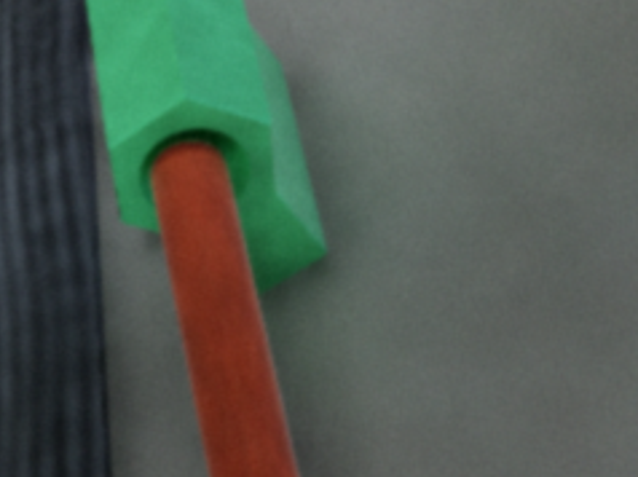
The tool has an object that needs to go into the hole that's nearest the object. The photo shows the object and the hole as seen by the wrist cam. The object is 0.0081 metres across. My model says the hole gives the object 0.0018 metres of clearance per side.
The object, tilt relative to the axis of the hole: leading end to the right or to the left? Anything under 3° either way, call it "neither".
neither
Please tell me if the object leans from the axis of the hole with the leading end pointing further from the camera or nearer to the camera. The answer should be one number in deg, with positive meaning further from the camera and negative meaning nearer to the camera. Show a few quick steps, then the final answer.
Leading end at (187, 168)
30 mm back along its center line: (234, 386)
If it were straight, that would be at (225, 373)
The difference has a component of 15.0 px further from the camera
At about 7.45 px/mm, that's 15.0 / 7.45 = 2.0 mm
Its back end leans asin(2.0 / 30) = 4° that way, so its leading end points nearer to the camera
Answer: -4
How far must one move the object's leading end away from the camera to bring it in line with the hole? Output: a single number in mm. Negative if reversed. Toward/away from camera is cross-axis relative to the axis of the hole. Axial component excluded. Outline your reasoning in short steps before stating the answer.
Leading end at (187, 168), hole at (194, 174)
Gap along the axis ≈ 1.1 mm
Pushed straight in, it lands at (186, 161)
Its miss has a component of 14.4 px nearer to the camera
Scale that way ≈ 7.65 px/mm
Offset = 14.4 / 7.65 = 1.9 mm
Answer: +1.9
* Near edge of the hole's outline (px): (186, 129)
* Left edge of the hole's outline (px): (139, 185)
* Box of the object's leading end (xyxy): [149, 137, 226, 197]
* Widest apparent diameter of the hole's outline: 112 px
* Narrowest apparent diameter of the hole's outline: 89 px
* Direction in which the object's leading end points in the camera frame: [-0.16, -0.83, 0.53]
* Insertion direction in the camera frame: [-0.13, -0.80, 0.59]
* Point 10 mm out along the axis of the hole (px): (206, 238)
